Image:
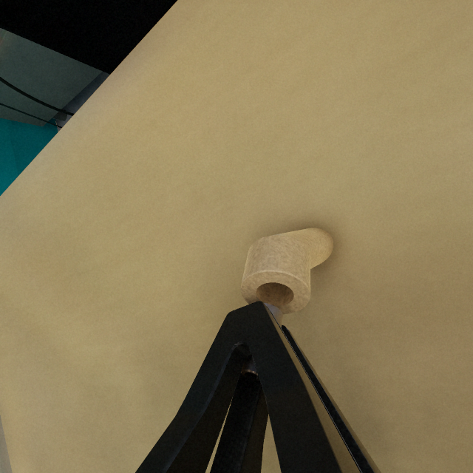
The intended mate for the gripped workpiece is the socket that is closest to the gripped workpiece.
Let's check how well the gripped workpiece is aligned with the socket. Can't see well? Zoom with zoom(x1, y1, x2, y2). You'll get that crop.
zoom(200, 250, 350, 400)
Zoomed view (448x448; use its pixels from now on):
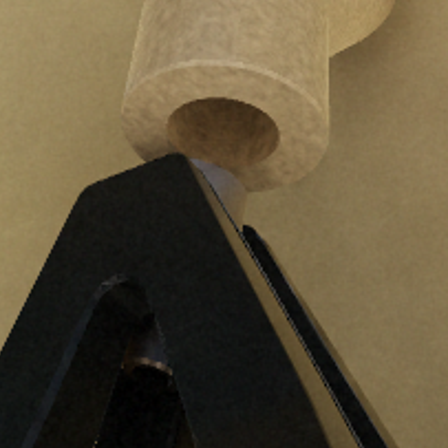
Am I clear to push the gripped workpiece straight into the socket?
No. Tilt the gripped workpiece's back end 6° right and 2° closer to the camera, pivoting on its leading end. Move the gripped workpiece 2 mm right and 7 mm closer to the camera. Then guide it straight in.
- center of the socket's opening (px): [222, 133]
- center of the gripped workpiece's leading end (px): [199, 182]
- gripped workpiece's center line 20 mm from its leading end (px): [158, 344]
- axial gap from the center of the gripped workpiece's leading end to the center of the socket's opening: 3 mm
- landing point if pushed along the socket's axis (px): [201, 164]
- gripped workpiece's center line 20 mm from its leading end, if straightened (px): [179, 345]
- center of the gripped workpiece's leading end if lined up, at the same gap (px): [220, 152]
